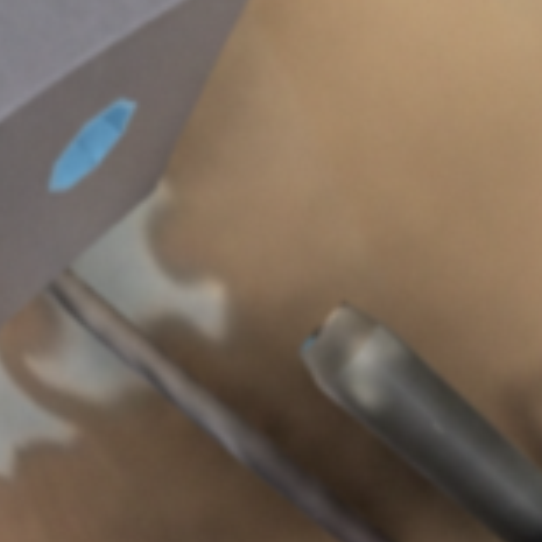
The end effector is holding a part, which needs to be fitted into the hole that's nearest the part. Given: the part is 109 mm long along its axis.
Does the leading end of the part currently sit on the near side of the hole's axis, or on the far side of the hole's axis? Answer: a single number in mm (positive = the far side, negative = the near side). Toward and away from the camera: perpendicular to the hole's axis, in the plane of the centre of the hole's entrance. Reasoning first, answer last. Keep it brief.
Leading end at (322, 327), hole at (92, 145)
Gap along the axis ≈ 30.9 mm
Pushed straight in, it lands at (123, 147)
Its miss has a component of 24.4 px to the far side
Scale that way ≈ 2.55 px/mm
Offset = 24.4 / 2.55 = 9.6 mm
Answer: +9.6

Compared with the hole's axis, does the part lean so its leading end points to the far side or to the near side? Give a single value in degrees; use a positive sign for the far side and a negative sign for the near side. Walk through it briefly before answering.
If it were straight, the part would be seen about 91° from end-on
It's seen about 94° from end-on
Its back end leans 94 - 91 = 3° to the far side, so its leading end points to the near side
Answer: -3

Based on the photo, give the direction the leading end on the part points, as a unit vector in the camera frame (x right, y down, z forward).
[-0.73, -0.66, -0.20]

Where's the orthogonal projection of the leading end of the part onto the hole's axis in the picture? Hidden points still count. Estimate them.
(310, 343)

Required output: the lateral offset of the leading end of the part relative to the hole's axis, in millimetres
9.8 mm
